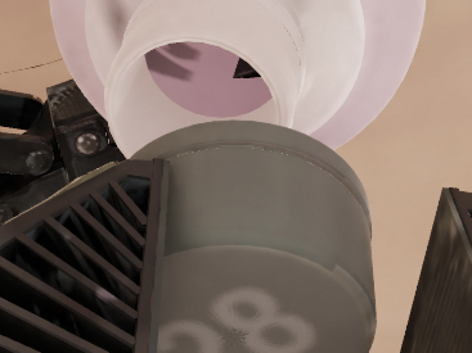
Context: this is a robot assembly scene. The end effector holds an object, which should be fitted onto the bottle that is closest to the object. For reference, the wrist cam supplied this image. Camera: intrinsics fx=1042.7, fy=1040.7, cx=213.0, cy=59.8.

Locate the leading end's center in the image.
[236, 216]
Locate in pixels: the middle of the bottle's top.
[194, 116]
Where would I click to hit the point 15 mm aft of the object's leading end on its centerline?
[235, 320]
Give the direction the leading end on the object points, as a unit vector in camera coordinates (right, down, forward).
[0.03, -0.61, 0.79]
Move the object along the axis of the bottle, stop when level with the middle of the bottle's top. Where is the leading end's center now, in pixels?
[253, 140]
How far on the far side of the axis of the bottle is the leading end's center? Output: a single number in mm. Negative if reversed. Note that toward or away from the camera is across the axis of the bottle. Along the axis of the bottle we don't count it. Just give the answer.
1.1
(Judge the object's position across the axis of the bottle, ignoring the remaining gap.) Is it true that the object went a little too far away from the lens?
Yes
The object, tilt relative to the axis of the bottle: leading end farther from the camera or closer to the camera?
Closer
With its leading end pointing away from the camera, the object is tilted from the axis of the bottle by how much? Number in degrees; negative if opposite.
-9.6
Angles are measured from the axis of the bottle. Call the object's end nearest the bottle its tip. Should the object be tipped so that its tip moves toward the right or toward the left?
Its tip should move toward the right.
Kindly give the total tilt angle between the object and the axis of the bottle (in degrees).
13.2°
